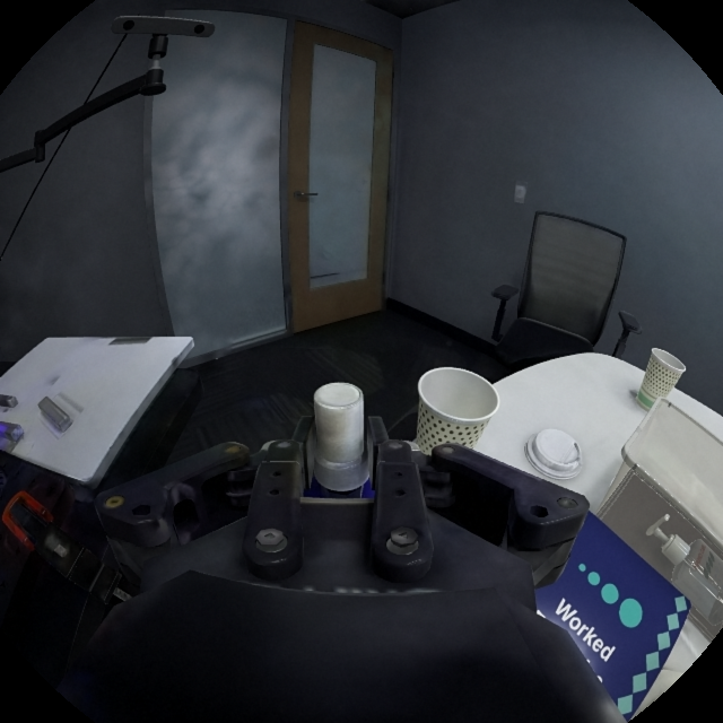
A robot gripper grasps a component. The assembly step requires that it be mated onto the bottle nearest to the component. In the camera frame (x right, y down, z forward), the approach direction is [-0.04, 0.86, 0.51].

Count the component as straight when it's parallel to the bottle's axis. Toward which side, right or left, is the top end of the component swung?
left

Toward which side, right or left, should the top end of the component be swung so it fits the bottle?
right

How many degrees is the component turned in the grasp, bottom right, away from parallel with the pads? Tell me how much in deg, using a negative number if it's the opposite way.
1

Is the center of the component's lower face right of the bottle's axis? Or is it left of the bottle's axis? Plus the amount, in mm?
0.0 mm

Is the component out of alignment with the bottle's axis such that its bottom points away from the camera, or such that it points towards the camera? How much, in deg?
towards, 5°
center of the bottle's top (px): (342, 477)
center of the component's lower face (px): (342, 470)
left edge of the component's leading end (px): (314, 471)
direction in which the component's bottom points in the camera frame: [0.00, 0.90, 0.43]
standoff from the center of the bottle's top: 5.6 mm
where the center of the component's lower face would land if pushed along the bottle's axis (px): (342, 477)
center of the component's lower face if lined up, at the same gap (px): (342, 471)
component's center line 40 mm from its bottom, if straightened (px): (341, 412)
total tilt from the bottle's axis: 5°
